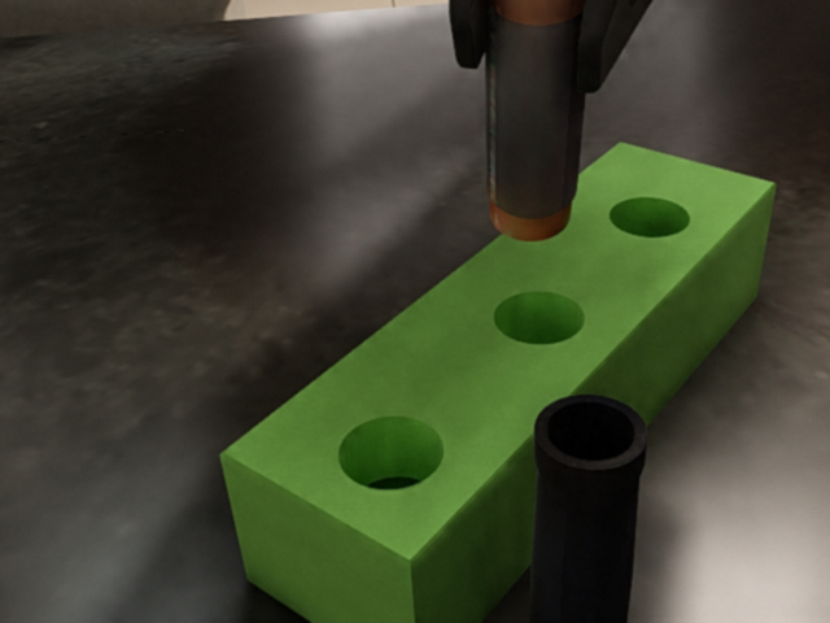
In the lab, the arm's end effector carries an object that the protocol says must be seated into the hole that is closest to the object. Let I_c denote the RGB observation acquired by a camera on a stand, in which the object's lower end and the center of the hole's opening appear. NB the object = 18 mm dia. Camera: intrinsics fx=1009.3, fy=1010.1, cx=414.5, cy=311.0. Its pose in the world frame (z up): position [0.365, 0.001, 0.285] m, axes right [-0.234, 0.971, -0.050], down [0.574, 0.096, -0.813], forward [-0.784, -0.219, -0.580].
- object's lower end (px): [530, 214]
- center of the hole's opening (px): [539, 317]
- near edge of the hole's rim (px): [538, 344]
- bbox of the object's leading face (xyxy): [490, 186, 570, 243]
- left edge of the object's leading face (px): [489, 213]
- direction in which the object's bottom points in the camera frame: [0.06, 0.64, 0.77]
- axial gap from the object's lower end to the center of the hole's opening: 25.1 mm
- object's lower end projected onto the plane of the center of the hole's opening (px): [528, 313]
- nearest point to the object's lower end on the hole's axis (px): [541, 217]
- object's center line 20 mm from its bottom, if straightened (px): [531, 124]
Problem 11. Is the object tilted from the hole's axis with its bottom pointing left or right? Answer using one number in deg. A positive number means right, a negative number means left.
-1
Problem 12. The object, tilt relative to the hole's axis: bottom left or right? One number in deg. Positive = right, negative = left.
-1
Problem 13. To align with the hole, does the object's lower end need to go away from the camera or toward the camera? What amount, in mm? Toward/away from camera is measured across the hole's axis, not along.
1.1 mm toward
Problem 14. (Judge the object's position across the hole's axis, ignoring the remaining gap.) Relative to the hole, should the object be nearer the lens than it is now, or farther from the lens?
Nearer
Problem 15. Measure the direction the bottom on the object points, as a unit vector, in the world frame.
[-0.25, -0.05, -0.97]
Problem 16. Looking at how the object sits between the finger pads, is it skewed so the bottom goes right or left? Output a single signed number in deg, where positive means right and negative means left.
0
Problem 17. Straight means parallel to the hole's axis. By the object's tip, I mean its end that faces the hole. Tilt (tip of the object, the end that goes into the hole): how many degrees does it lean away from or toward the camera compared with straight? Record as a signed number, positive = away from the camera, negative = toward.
15°
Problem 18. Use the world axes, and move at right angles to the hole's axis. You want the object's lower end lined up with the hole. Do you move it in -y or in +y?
+y
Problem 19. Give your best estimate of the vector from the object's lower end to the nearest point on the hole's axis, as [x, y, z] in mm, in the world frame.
[0.8, 2.4, 0.0]
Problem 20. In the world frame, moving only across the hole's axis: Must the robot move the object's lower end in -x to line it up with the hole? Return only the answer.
no
